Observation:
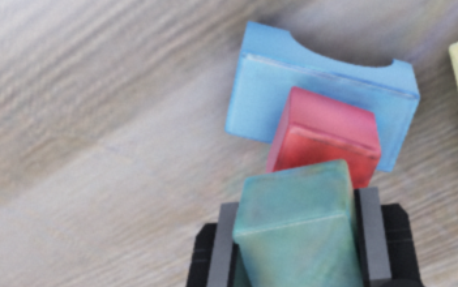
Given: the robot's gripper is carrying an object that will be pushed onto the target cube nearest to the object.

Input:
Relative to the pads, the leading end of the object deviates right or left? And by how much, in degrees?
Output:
right, 0.1°
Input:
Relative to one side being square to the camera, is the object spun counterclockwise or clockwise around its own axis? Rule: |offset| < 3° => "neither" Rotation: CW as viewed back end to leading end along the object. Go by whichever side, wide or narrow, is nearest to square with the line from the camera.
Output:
counterclockwise
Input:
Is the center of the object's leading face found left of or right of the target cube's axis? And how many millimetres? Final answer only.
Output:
left, 5 mm
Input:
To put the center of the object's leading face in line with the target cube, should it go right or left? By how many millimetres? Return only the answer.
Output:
right, 5 mm
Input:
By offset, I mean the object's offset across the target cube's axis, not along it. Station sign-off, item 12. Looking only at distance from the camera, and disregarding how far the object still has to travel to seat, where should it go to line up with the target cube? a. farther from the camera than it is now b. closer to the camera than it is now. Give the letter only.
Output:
b
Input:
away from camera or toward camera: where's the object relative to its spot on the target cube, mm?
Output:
away from camera, 6 mm
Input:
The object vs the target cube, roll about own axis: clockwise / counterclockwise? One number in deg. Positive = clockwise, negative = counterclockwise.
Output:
-32.6
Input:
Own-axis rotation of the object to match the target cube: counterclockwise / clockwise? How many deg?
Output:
clockwise, 32.6°
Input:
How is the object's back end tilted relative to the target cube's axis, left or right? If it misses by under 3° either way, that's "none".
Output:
none
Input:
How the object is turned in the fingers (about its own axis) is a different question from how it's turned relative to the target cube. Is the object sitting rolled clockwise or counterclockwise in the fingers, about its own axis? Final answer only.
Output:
counterclockwise
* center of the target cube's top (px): (320, 180)
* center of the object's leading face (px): (305, 208)
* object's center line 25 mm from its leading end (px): (303, 259)
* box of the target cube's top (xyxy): [259, 124, 384, 230]
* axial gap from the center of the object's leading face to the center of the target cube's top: 7 mm
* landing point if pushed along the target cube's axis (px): (305, 197)
